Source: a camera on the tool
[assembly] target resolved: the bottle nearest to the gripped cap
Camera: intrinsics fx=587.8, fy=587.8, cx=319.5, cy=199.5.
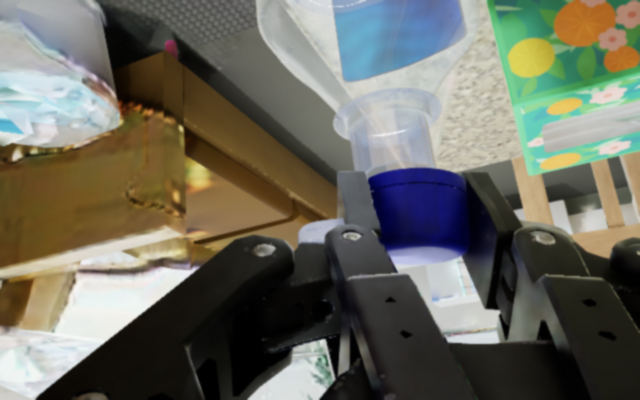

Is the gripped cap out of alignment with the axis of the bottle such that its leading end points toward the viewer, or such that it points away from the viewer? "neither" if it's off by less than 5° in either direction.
neither
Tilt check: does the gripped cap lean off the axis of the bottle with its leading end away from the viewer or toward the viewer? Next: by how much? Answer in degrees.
toward, 1°
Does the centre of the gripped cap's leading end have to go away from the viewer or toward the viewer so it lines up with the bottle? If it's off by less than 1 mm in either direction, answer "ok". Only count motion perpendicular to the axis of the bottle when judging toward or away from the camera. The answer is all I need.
away
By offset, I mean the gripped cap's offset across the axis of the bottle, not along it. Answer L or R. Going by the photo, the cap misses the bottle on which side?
R
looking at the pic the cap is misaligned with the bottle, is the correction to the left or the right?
to the left
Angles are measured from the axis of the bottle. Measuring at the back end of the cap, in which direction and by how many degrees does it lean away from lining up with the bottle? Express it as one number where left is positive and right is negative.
+7°
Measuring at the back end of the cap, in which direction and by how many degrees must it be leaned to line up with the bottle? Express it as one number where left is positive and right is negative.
-7°
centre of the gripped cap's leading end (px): [412, 185]
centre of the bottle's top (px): [396, 175]
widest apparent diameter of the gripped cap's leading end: 105 px
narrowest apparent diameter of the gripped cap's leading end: 33 px
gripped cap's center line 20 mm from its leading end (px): [415, 254]
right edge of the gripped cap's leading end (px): [465, 182]
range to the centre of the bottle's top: 17.2 cm
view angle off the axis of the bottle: 69°
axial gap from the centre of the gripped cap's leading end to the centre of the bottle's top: 5 mm
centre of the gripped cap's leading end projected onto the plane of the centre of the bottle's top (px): [410, 170]
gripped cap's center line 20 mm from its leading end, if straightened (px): [424, 253]
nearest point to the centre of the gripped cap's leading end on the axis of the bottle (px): [399, 190]
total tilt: 7°
